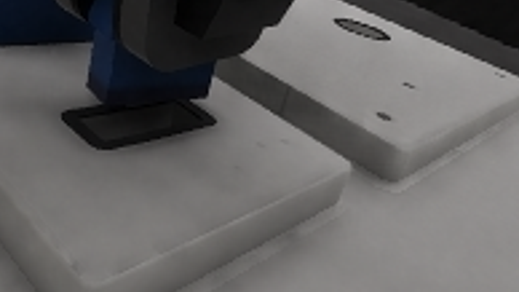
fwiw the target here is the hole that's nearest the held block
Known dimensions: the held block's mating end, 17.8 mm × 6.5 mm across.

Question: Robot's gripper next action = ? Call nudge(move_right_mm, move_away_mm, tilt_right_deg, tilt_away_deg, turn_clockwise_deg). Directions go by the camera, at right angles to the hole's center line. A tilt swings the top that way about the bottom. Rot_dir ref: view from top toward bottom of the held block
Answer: nudge(0.0, -0.5, 1, -1, -8)
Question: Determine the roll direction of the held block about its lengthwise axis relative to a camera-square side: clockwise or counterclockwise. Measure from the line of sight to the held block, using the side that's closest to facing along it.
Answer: Counterclockwise
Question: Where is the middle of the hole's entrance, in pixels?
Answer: [144, 118]
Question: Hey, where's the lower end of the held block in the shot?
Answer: [149, 92]
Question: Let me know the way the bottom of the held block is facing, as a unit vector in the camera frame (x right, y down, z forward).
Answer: [-0.26, 0.90, 0.36]
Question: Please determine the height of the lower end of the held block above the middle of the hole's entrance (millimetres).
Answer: 4 mm
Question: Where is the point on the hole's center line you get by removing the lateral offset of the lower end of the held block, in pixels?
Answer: [149, 93]
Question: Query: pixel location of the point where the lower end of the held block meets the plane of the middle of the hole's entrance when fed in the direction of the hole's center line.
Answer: [144, 116]
